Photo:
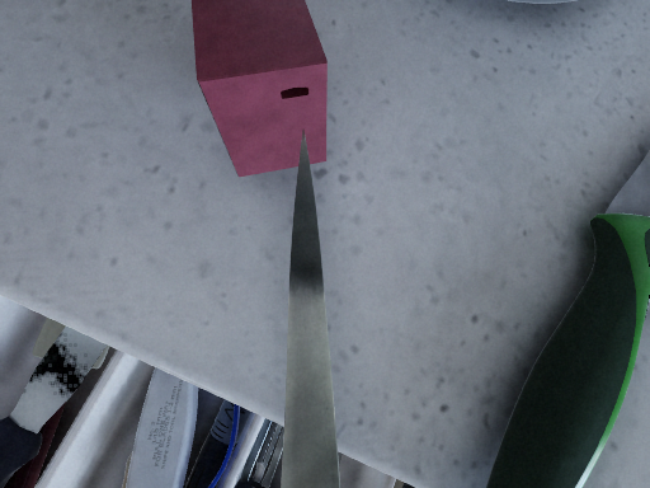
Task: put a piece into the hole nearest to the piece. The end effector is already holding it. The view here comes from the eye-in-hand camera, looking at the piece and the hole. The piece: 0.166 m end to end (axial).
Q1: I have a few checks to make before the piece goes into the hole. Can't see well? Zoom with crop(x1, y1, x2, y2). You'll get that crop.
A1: crop(220, 50, 470, 300)
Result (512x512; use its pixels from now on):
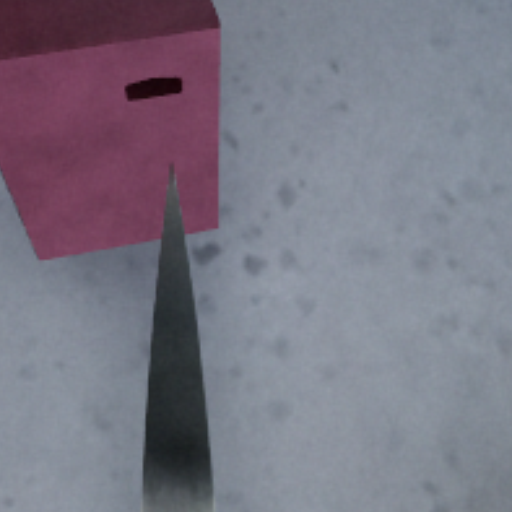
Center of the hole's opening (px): (153, 87)
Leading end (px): (171, 163)
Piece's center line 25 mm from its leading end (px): (175, 422)
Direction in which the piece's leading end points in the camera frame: [-0.03, -0.96, 0.28]
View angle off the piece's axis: 52 degrees
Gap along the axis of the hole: 5.3 mm
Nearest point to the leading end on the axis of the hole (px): (164, 127)
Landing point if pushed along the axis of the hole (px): (161, 124)
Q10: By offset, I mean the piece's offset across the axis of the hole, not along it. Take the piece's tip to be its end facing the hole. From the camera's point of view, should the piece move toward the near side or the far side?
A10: Toward the near side.
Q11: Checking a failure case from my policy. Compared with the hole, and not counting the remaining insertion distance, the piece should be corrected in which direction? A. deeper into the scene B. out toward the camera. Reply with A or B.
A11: B
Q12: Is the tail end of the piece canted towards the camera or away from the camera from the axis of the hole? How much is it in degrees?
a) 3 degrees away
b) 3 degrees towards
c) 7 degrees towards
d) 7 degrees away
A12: d
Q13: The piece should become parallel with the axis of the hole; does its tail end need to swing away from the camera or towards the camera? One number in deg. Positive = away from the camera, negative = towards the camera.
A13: -7
